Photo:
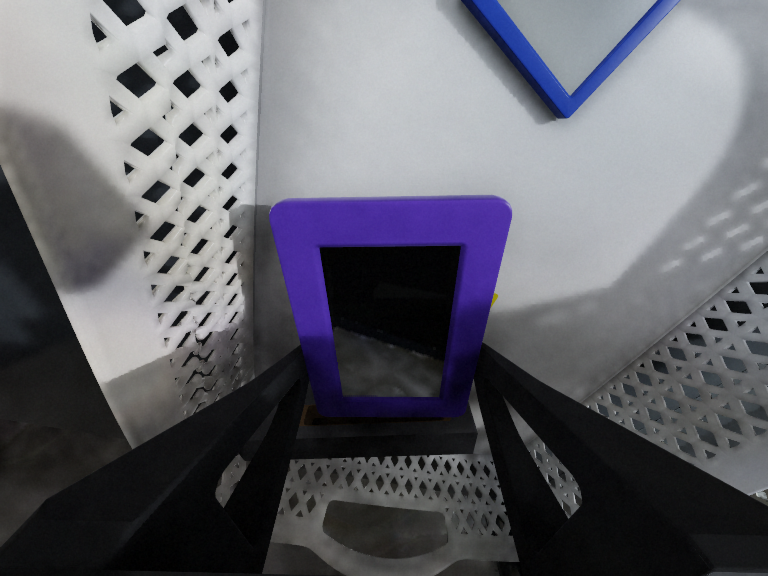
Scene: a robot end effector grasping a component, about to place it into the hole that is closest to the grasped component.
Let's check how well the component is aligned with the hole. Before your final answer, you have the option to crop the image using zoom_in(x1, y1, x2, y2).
zoom_in(210, 190, 580, 560)
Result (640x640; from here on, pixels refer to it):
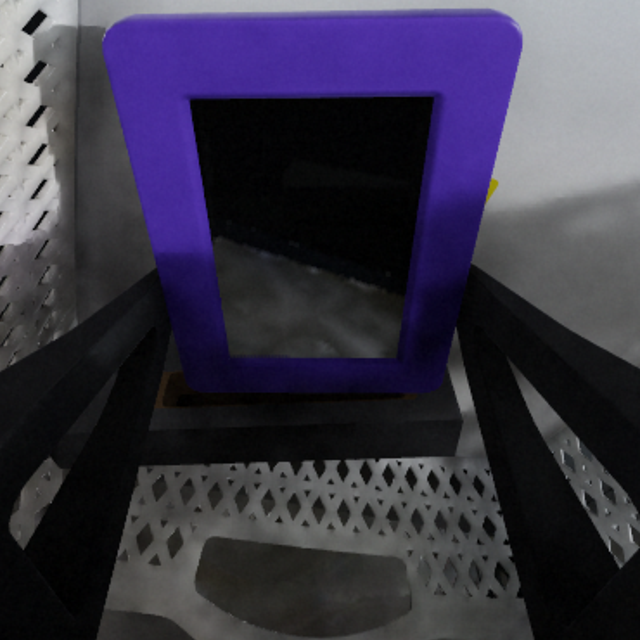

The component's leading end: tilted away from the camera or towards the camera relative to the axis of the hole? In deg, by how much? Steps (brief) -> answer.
If it were straight, the component would be seen about 31° from end-on
It's seen about 33° from end-on
Its rear end leans 33 - 31 = 2° away from the camera, so its leading end points towards the camera
Answer: 2 degrees towards

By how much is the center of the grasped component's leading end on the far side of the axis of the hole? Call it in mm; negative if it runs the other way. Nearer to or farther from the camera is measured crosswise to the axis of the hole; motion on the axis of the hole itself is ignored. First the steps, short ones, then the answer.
Leading end at (313, 383), hole at (283, 384)
Gap along the axis ≈ 12.4 mm
Pushed straight in, it lands at (315, 405)
Its miss has a component of 26.6 px towards the camera
Scale that way ≈ 3.04 px/mm
Offset = 26.6 / 3.04 = 8.8 mm
Answer: -8.8

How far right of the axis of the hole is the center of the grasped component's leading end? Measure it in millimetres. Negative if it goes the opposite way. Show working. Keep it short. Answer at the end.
Leading end at (313, 383), hole at (283, 384)
Gap along the axis ≈ 12.4 mm
Pushed straight in, it lands at (315, 405)
Its miss has a component of 29.1 px right
Scale that way ≈ 3.13 px/mm
Offset = 29.1 / 3.13 = 9.3 mm
Answer: 9.3

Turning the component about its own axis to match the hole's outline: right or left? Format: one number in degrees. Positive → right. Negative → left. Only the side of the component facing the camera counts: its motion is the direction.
1

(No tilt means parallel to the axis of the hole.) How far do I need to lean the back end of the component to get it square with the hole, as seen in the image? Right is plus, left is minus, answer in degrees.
-4°

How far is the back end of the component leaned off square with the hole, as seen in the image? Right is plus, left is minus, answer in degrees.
4°

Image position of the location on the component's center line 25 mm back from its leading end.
(312, 326)

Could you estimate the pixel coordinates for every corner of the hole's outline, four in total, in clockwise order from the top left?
(169, 372), (400, 363), (407, 398), (160, 407)

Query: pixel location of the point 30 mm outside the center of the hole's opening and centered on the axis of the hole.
(272, 326)

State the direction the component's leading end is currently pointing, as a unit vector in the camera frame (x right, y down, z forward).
[0.02, 0.86, 0.51]
